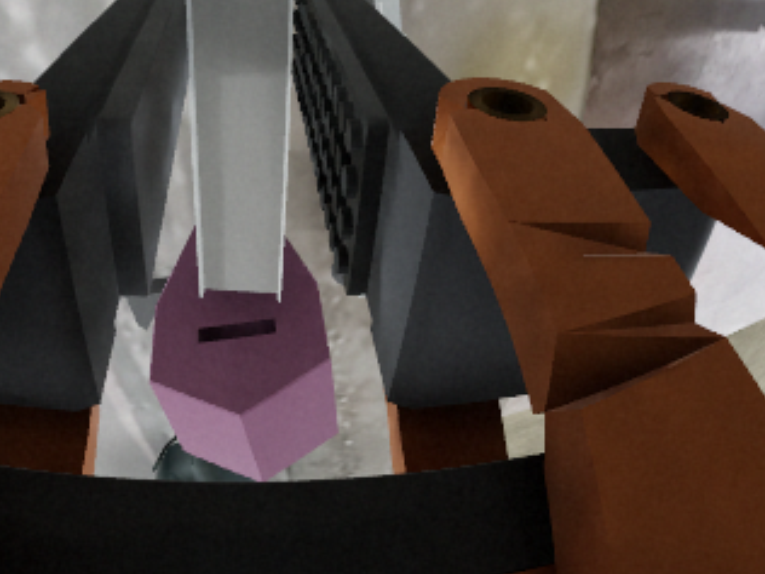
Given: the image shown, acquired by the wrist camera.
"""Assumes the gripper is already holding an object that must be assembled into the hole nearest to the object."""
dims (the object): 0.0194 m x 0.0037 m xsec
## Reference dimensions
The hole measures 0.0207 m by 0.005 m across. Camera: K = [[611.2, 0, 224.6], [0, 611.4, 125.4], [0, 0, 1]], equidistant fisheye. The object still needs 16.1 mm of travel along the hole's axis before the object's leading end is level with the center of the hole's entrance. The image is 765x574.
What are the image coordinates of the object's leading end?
(240, 294)
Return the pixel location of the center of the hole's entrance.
(236, 330)
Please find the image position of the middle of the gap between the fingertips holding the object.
(239, 28)
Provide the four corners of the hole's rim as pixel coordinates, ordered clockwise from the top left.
(198, 328), (274, 318), (276, 332), (197, 343)
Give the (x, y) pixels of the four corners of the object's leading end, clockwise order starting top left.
(202, 286), (280, 290), (280, 301), (199, 296)
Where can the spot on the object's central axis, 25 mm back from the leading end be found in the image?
(240, 212)
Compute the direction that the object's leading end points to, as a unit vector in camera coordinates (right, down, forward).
[0.02, 0.87, 0.49]
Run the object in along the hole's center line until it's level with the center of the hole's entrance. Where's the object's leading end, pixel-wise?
(251, 334)
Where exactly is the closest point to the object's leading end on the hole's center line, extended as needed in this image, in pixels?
(225, 290)
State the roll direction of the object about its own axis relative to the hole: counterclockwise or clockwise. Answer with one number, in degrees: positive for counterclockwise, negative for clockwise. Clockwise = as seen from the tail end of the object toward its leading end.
-7
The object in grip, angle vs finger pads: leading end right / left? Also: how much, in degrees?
0°
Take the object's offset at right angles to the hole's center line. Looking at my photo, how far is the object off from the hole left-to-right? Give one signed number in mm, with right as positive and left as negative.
+3 mm
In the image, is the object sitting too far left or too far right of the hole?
Right
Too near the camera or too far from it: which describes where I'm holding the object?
Too near the camera.
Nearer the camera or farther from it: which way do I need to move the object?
Farther from it.
